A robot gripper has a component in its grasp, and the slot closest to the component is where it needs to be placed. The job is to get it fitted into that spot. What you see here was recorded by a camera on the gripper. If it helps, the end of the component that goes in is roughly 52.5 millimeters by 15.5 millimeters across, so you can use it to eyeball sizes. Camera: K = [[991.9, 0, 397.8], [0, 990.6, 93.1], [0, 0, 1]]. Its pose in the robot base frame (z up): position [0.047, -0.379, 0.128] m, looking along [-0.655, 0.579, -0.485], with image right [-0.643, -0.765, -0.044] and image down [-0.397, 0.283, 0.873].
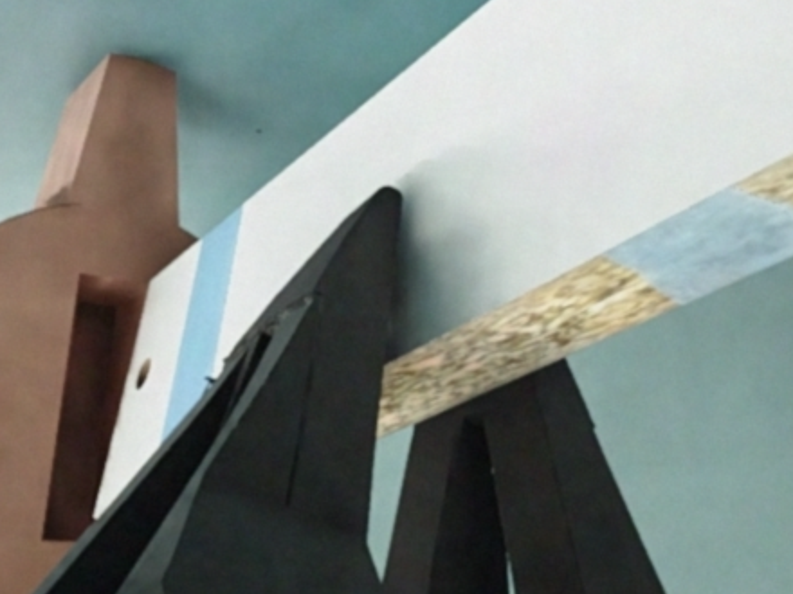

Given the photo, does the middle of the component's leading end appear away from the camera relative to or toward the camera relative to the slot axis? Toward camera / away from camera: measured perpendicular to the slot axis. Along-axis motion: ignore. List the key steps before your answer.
Leading end at [157, 400], slot at [102, 402]
Gap along the axis ≈ 5.2 mm
Pushed straight in, it lands at [147, 403]
Its miss has a component of 43.0 px away from the camera
Scale that way ≈ 4.49 px/mm
Offset = 43.0 / 4.49 = 9.6 mm
Answer: away
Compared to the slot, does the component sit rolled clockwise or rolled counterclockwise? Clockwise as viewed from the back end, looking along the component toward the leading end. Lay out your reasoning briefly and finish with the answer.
Across its leading end, its midline runs from [124, 390] to [188, 410]
Matched to the slot, that would run from [123, 396] to [189, 403]
So it's rolled about 10° clockwise
Answer: clockwise
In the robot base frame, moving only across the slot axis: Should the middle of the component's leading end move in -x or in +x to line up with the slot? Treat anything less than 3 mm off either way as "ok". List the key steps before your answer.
Move down in the image ≈ -3.7 mm, along [-0.47, -0.12, 0.88]
Move away from the camera ≈ -9.6 mm, along [-0.85, -0.22, -0.48]
x: -3.7 × -0.47 + -9.6 × -0.85 = 9.9 mm
Answer: +x
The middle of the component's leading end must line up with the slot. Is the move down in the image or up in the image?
up
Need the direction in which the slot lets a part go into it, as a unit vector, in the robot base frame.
[-0.25, 0.97, 0.00]
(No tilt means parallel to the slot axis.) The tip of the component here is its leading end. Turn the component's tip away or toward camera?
away
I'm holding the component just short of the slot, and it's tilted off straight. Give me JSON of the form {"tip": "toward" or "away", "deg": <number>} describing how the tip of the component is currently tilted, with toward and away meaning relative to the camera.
{"tip": "toward", "deg": 5}
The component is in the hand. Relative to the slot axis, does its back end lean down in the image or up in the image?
up
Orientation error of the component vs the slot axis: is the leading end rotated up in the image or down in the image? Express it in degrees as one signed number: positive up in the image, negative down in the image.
-6
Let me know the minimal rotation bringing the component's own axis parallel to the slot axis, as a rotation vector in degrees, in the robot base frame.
[-8, -2, 1]
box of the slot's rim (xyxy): [41, 272, 154, 542]
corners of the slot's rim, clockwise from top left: [79, 272], [154, 285], [127, 542], [41, 540]
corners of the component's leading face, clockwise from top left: [150, 281], [209, 303], [164, 534], [93, 517]
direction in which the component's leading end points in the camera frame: [-0.60, 0.48, 0.64]
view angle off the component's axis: 30 deg
